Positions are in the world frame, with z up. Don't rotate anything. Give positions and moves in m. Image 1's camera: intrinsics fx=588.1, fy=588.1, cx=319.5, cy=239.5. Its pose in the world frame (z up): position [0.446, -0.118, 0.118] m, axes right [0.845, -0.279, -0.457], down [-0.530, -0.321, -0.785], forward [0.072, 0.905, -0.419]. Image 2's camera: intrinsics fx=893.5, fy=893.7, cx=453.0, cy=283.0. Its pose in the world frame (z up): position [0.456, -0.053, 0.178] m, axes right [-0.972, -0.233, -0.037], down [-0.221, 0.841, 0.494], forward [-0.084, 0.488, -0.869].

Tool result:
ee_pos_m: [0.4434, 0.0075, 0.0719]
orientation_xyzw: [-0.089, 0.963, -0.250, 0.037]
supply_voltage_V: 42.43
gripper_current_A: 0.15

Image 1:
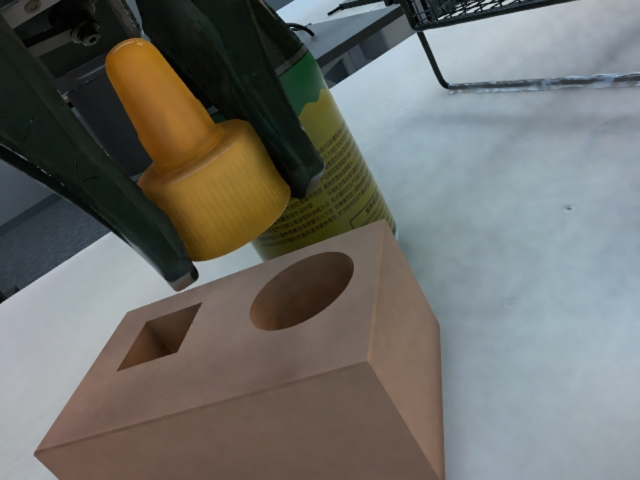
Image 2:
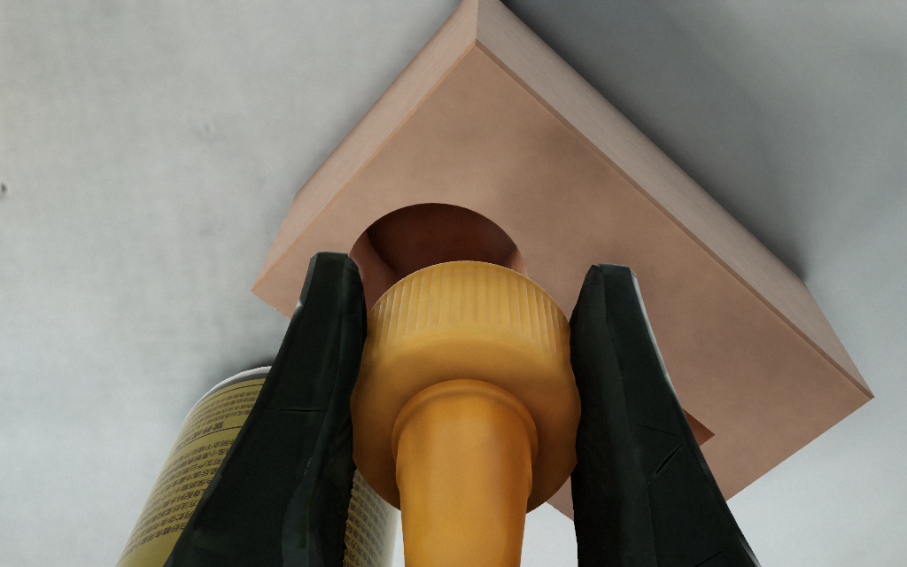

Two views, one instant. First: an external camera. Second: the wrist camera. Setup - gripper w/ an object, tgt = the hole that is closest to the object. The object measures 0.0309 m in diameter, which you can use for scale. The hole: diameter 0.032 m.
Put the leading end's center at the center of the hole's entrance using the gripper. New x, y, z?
[0.4481, 0.0137, 0.0432]

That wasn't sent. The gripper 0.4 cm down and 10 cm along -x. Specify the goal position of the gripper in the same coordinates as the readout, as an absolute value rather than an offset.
[0.3434, 0.0075, 0.0679]
